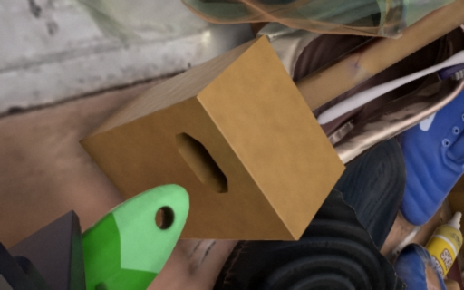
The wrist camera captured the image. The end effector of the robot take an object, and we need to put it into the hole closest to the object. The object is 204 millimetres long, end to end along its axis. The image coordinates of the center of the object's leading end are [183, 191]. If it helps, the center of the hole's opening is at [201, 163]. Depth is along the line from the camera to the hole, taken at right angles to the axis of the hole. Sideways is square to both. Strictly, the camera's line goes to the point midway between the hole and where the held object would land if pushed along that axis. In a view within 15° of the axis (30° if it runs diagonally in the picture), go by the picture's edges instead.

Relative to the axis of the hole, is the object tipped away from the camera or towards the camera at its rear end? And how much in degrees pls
towards, 6°

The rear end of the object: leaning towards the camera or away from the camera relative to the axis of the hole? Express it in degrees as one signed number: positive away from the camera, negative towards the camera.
-6

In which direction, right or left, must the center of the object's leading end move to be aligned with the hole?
left

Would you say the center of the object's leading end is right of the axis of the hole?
yes

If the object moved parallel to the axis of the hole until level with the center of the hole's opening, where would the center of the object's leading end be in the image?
[205, 166]

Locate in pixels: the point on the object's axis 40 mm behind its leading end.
[107, 269]

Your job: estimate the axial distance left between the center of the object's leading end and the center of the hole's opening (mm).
14.1 mm

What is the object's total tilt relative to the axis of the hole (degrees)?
6°
